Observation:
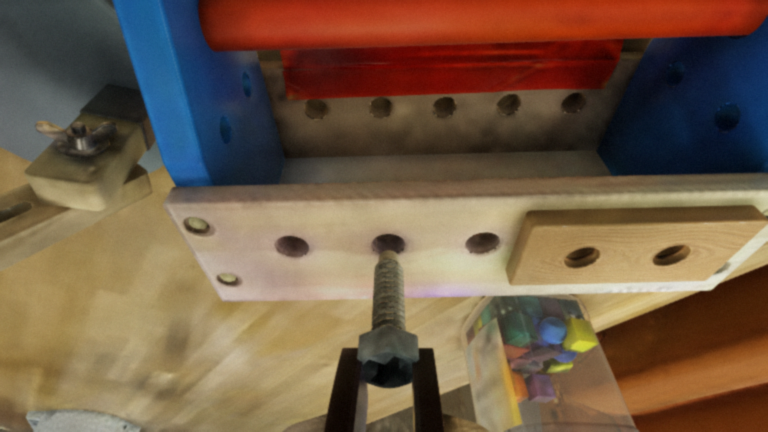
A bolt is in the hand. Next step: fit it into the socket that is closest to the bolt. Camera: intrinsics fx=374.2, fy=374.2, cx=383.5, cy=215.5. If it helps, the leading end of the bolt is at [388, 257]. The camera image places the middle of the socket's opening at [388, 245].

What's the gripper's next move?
Tilt the bolt's back end 11.5° away from the camera, pivoting on its leading end. Move the bolt 0.0015 m away from the camera. Then slide it straight in.
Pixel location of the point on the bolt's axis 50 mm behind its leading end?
[387, 368]
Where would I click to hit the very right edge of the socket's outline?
[404, 244]
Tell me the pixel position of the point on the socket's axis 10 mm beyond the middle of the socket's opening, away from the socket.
[388, 264]
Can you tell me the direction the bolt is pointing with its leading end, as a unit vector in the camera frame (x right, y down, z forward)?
[0.02, -0.58, 0.82]
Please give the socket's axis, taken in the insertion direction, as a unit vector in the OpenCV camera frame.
[-0.02, -0.73, 0.69]
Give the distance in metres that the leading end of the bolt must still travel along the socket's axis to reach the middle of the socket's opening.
0.0075 m
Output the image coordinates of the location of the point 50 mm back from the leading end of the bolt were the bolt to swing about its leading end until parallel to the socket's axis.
[393, 384]
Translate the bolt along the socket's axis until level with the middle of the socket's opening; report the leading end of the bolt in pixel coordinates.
[388, 243]
